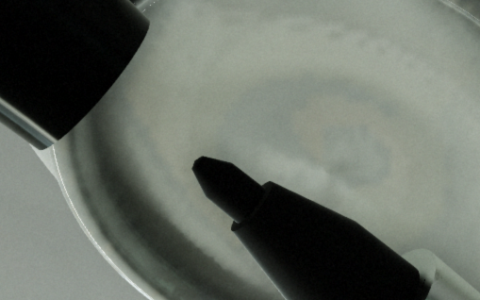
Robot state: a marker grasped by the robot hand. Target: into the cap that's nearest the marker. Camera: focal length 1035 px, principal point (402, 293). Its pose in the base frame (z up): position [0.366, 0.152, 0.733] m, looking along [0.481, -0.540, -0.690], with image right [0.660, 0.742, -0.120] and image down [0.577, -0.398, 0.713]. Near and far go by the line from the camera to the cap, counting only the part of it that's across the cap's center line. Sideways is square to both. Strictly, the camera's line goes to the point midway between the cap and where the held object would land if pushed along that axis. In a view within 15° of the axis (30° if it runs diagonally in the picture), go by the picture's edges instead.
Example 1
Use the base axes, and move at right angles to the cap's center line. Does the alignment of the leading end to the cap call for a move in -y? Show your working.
Move down in the image ≈ 0.5 mm, along [0.01, -0.76, 0.65]
Move away from the camera ≈ 4.0 mm, along [-0.01, -0.65, -0.76]
y: 0.5 × -0.76 + 4.0 × -0.65 = -3.0 mm
Answer: yes
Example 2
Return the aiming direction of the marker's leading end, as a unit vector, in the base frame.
[-0.99, -0.09, -0.06]
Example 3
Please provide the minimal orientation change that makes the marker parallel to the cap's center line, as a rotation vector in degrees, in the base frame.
[0, 4, -5]
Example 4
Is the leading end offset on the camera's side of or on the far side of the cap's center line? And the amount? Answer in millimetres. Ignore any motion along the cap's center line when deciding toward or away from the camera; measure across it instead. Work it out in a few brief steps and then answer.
Leading end at (194, 160), cap at (92, 83)
Gap along the axis ≈ 10.6 mm
Pushed straight in, it lands at (102, 84)
Its miss has a component of 8.2 px towards the camera
Scale that way ≈ 2.04 px/mm
Offset = 8.2 / 2.04 = 4.0 mm
Answer: 4.0 mm to the camera's side
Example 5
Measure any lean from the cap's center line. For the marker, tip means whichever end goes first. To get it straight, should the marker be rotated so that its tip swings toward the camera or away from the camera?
Toward the camera
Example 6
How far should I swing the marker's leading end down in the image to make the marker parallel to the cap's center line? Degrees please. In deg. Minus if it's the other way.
-1
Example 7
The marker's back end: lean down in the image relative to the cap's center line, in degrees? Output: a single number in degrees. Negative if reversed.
-1
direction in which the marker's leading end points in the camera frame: [-0.71, -0.58, -0.39]
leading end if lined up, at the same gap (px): (181, 156)
